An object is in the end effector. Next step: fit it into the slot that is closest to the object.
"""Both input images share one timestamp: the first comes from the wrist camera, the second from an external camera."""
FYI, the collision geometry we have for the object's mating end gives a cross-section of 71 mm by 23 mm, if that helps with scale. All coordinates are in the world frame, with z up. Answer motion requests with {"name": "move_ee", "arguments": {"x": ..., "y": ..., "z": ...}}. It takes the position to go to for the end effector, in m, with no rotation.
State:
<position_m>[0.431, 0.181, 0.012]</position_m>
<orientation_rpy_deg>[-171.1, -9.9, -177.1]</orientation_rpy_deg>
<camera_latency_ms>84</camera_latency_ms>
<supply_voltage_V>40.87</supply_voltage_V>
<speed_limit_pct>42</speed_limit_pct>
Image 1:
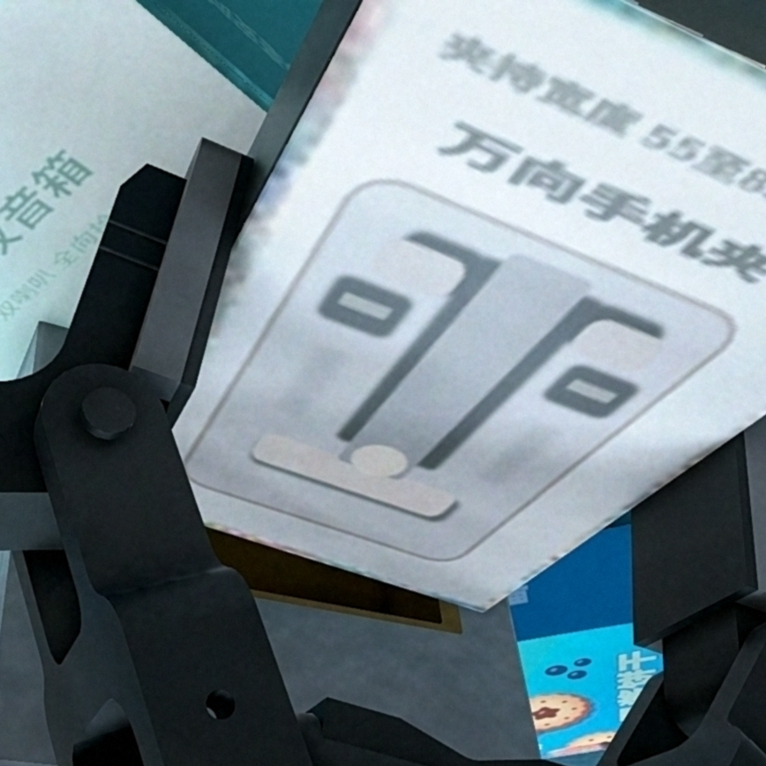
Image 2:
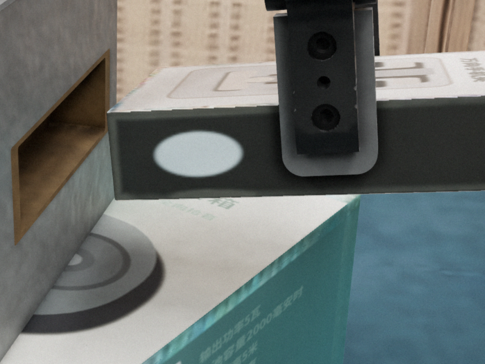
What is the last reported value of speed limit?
42%

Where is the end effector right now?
[0.431, 0.181, 0.012]
